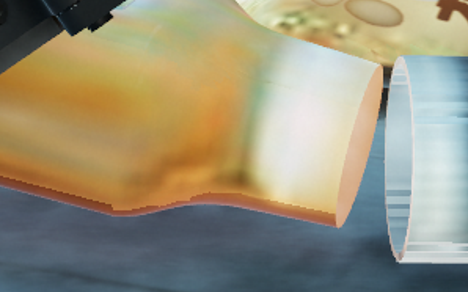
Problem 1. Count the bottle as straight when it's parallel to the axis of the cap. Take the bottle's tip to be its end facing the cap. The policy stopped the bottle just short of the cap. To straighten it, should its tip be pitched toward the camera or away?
Its tip should be pitched away from the camera.
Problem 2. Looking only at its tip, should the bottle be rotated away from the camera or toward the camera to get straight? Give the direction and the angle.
Away from the camera, 15°
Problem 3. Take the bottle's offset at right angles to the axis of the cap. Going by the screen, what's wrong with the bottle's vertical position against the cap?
It's high
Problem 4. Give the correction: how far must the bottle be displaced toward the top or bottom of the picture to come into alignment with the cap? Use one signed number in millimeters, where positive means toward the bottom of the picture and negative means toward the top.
+2.3 mm
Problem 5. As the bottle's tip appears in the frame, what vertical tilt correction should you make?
Tip tilted up
